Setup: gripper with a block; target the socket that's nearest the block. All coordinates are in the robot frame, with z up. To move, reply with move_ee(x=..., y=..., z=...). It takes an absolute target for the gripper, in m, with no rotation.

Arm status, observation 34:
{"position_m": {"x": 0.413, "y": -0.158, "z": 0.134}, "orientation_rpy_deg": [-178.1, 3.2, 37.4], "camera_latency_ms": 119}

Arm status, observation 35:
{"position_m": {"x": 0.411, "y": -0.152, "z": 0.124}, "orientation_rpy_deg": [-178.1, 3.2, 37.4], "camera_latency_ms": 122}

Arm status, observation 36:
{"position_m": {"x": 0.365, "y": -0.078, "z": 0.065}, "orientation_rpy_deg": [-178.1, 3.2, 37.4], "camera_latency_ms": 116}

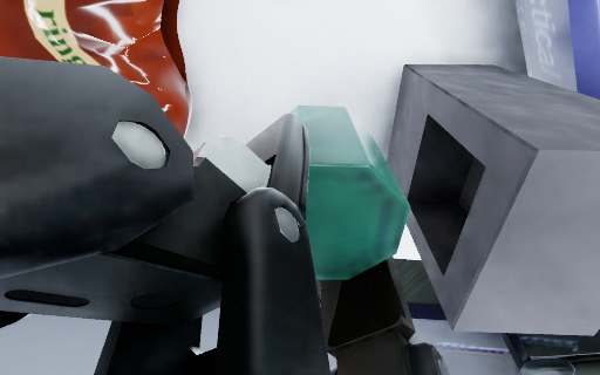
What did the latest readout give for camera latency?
116 ms
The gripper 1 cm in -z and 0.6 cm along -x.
move_ee(x=0.359, y=-0.078, z=0.055)
